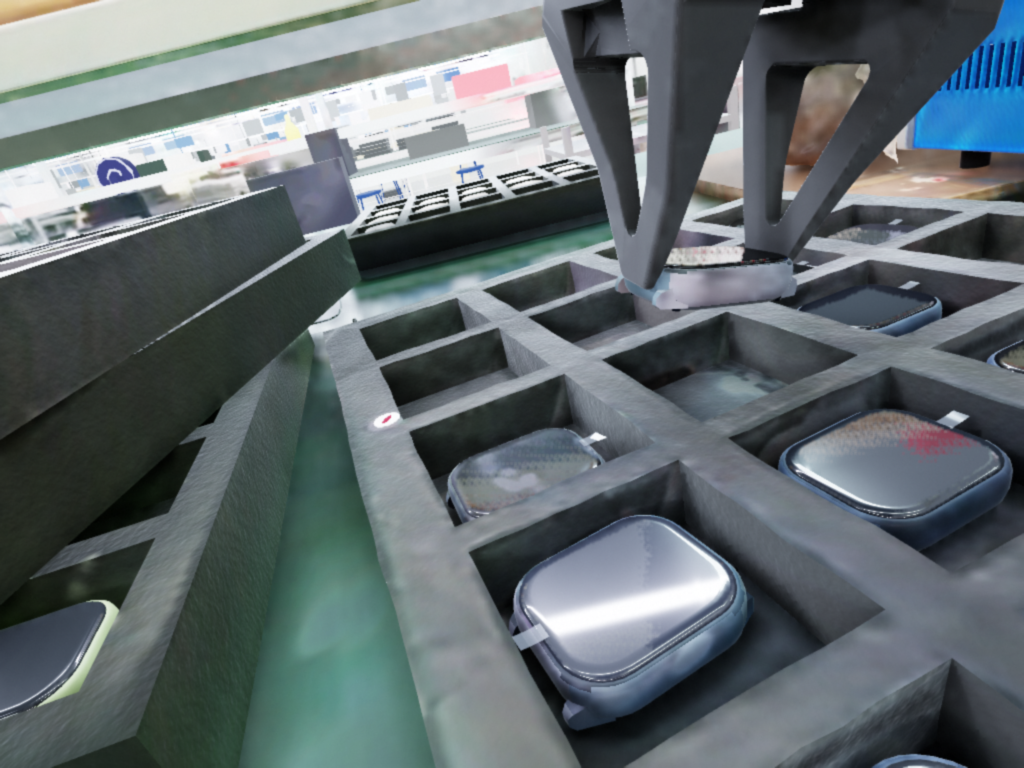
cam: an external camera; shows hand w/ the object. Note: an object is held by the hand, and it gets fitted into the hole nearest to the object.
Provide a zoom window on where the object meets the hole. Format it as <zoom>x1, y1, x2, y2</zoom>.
<zoom>440, 10, 980, 550</zoom>
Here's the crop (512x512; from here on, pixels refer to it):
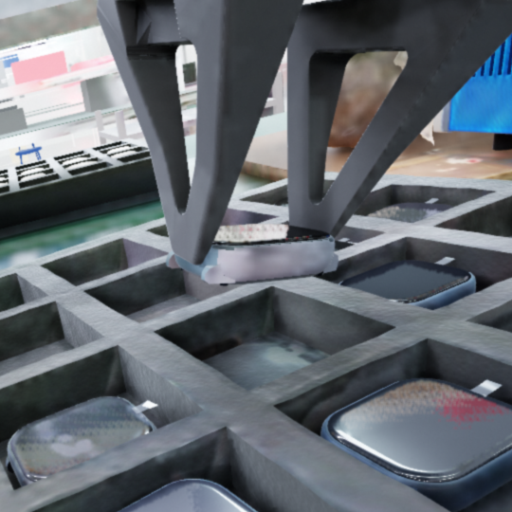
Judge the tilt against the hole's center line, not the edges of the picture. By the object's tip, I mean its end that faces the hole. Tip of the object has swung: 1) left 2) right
1
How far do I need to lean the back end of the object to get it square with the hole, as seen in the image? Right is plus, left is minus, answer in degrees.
-8.7°
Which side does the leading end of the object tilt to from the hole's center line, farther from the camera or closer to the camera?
closer
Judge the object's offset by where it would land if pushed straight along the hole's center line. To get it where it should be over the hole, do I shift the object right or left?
right
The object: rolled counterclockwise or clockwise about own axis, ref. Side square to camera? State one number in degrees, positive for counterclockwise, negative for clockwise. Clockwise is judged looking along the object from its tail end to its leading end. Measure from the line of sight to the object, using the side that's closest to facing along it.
34.7
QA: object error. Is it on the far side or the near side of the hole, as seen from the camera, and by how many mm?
Near side, 2.8 mm
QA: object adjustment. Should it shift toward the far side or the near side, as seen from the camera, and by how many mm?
Far side, 2.8 mm
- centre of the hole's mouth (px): x=262, y=329
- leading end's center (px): x=248, y=274
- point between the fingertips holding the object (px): x=249, y=252
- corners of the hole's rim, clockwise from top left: x=150, y=331, x=273, y=286, x=399, y=327, x=248, y=392
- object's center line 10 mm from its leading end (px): x=250, y=244
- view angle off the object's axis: 77.8°
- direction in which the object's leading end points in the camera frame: [0.03, 0.93, 0.35]
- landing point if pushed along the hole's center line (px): x=252, y=334
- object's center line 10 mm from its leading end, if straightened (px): x=246, y=245
